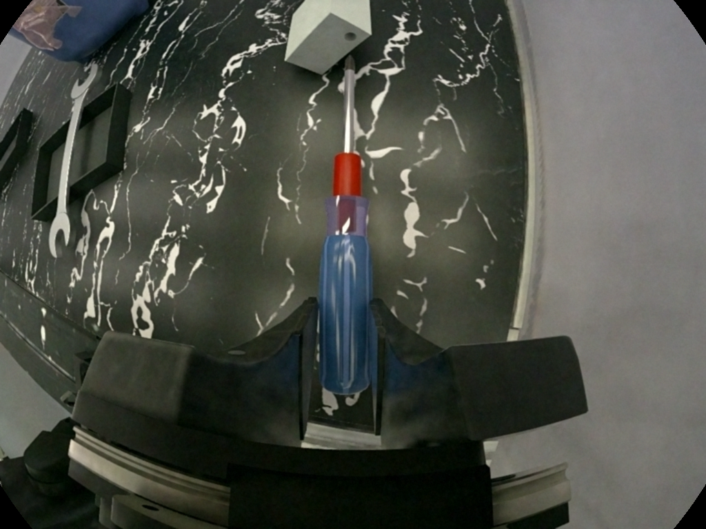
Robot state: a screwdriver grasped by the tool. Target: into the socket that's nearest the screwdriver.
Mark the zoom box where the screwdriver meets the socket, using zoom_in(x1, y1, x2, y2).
zoom_in(290, 10, 390, 110)
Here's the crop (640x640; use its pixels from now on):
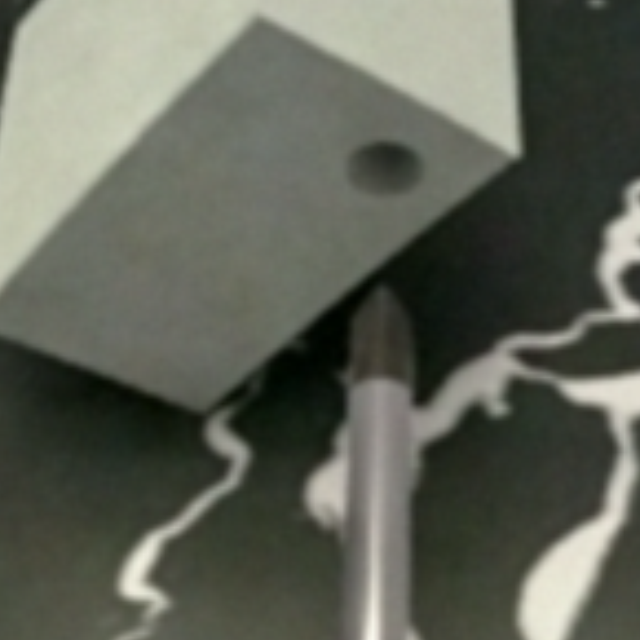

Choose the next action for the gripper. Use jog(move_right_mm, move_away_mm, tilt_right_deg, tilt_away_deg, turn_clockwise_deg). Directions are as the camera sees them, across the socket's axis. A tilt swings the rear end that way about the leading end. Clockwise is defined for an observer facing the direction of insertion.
jog(0.1, -5.3, 1, 0, 0)

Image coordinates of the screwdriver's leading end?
(382, 288)

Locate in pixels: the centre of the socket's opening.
(384, 169)

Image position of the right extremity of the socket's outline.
(425, 169)

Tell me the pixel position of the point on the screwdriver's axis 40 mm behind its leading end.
(375, 585)

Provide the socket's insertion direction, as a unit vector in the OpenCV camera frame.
[0.00, -1.00, 0.04]

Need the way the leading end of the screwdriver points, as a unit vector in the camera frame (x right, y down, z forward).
[0.01, -1.00, 0.05]

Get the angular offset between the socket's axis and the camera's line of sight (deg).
42 degrees

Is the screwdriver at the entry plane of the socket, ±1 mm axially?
No

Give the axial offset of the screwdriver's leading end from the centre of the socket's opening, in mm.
14 mm

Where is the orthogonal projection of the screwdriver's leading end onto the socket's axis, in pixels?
(383, 254)

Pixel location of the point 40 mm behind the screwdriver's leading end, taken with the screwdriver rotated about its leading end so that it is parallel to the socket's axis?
(381, 586)

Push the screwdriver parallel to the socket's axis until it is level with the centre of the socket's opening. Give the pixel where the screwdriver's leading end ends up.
(383, 203)
